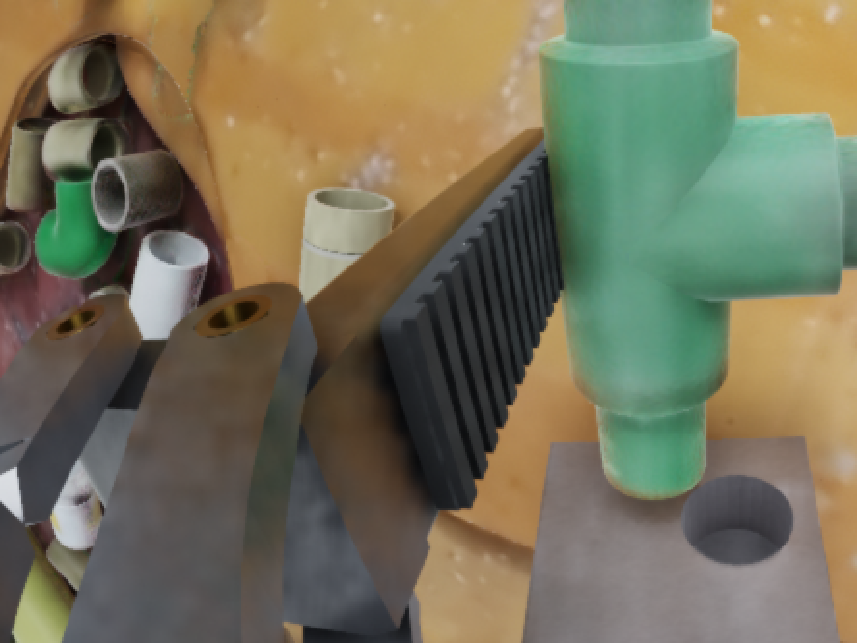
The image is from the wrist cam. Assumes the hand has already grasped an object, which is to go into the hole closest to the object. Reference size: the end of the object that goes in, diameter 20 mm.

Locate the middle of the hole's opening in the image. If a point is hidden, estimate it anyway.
(737, 518)

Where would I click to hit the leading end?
(654, 463)

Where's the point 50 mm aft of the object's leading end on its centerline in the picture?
(640, 230)

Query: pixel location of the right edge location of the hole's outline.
(793, 515)

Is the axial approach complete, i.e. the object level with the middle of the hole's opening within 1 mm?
No

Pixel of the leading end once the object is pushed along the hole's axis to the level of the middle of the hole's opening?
(659, 512)

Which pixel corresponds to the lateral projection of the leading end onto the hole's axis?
(739, 469)

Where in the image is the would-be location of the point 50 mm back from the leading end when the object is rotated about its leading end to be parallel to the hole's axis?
(636, 241)

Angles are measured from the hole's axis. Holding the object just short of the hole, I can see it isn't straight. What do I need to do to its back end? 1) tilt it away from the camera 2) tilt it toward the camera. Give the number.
2

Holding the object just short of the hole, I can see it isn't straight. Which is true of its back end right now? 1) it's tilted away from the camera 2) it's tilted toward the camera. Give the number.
1

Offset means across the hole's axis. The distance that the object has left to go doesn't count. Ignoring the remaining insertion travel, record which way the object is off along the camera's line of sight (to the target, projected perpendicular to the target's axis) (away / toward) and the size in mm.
Away, 1.9 mm

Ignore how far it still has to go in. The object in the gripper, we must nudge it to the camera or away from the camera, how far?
To the camera, 1.9 mm.

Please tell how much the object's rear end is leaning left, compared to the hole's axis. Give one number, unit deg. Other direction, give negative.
-1

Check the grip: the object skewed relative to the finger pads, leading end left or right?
Left

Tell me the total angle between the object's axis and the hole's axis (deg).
4°
